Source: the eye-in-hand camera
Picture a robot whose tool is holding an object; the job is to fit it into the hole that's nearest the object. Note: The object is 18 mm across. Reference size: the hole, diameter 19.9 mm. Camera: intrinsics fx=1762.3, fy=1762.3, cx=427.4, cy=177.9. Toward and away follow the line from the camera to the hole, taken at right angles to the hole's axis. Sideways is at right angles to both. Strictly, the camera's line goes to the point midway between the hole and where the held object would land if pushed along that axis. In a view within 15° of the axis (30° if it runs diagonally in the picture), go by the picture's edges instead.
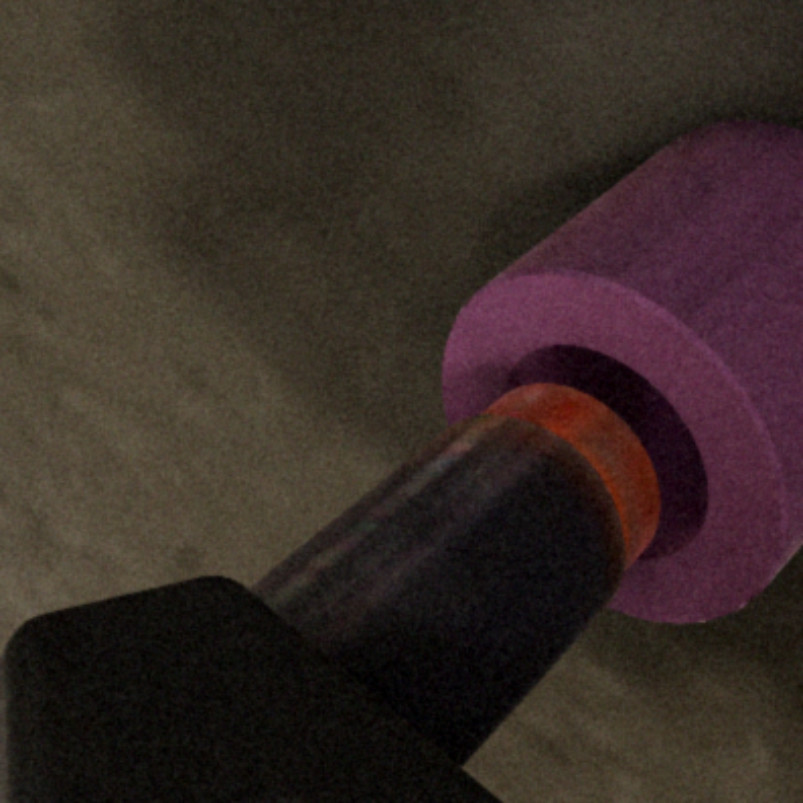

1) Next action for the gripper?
Swing the object's back end 9 deg to the far side, pivoting on its leading end. Then slide it straight in.
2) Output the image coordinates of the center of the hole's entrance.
(600, 453)
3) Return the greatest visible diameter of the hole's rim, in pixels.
249 px
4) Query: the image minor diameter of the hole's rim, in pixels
162 px
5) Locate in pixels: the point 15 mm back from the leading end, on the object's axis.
(471, 567)
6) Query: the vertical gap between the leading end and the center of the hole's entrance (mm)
4 mm
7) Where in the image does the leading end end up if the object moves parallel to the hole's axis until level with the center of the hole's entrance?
(594, 451)
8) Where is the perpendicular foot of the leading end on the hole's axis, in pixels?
(575, 477)
